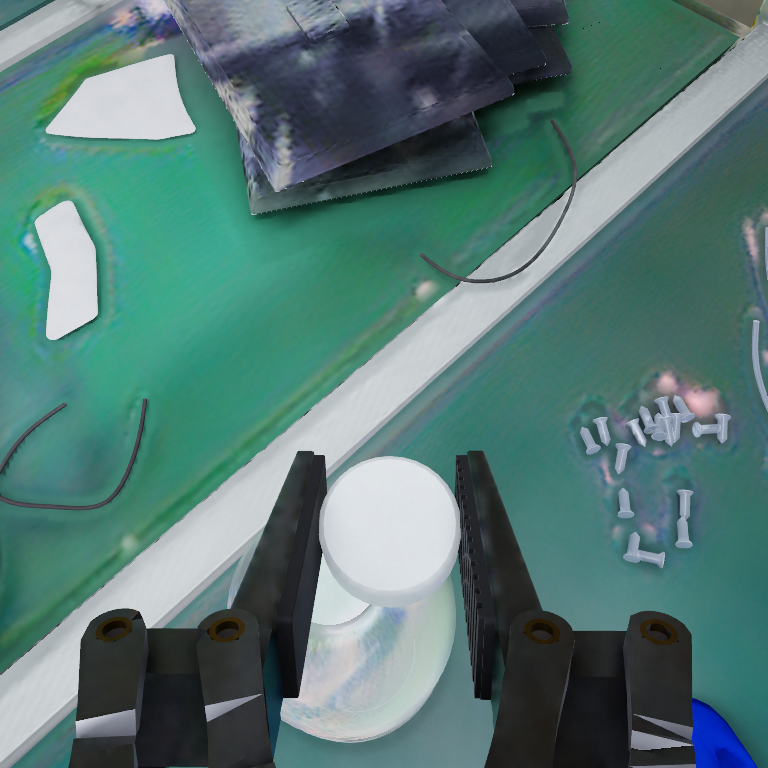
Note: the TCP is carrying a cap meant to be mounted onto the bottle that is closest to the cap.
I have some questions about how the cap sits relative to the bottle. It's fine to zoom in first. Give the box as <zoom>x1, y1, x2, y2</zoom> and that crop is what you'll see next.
<zoom>200, 408, 560, 768</zoom>
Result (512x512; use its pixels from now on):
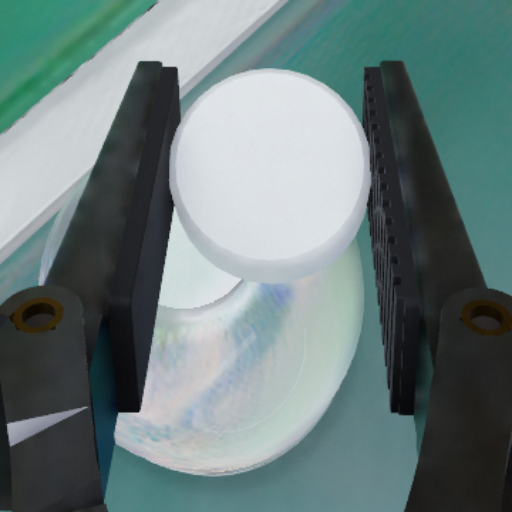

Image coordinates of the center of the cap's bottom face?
(271, 184)

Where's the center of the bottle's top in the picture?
(185, 233)

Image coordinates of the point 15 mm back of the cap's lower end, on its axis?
(269, 165)

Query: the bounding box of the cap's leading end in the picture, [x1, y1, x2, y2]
[175, 91, 366, 283]

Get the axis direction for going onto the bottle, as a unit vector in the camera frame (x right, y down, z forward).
[0.04, 0.45, 0.89]

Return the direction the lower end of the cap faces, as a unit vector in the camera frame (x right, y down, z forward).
[0.02, 0.41, 0.91]

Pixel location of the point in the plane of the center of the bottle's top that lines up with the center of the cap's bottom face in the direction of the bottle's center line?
(275, 218)

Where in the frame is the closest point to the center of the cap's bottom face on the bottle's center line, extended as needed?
(169, 201)

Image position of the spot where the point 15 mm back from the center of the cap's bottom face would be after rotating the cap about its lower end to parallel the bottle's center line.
(268, 161)

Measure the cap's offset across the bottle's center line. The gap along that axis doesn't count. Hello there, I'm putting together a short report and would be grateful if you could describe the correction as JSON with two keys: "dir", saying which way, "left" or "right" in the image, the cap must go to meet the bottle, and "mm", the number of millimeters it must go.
{"dir": "left", "mm": 19}

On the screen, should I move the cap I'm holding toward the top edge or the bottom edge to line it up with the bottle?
bottom

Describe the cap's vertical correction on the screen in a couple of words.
Move it down

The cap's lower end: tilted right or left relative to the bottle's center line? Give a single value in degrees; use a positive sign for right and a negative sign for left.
-1

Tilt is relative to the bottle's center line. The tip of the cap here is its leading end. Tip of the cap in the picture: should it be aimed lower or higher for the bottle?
lower

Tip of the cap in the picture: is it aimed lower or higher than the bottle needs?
higher
